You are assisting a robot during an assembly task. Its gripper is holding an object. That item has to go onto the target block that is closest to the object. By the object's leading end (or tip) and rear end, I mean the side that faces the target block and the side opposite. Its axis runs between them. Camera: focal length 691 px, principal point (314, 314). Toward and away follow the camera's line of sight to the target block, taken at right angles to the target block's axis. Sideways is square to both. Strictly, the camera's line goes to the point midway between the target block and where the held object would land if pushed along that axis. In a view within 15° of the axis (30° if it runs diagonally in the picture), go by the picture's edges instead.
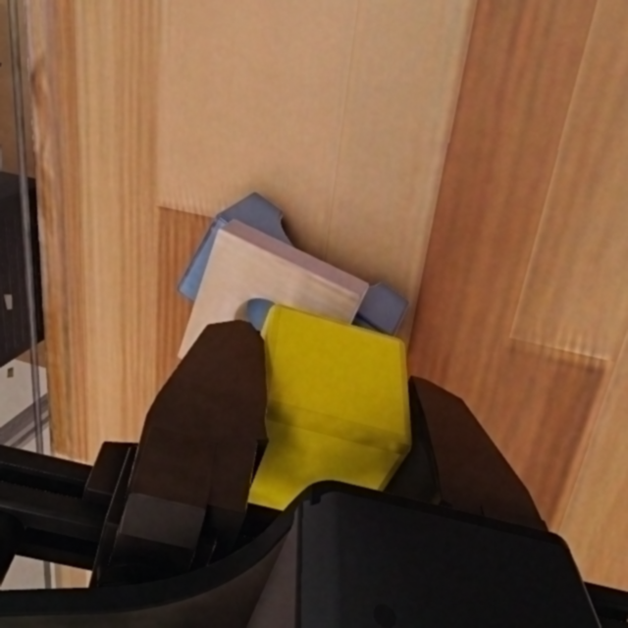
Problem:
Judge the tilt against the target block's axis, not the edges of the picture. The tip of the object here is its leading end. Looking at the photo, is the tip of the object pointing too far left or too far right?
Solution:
It's pointing too far left.

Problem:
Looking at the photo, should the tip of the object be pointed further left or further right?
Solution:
It should be pointed further right.

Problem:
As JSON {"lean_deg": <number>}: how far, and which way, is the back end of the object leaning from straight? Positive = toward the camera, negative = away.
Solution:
{"lean_deg": -6}

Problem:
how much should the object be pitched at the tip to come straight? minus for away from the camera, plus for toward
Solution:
-6°

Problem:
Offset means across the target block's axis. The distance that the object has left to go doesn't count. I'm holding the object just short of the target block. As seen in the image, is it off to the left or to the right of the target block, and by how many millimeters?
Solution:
To the right, 19.3 mm

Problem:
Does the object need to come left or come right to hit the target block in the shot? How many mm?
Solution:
Left, 19.3 mm
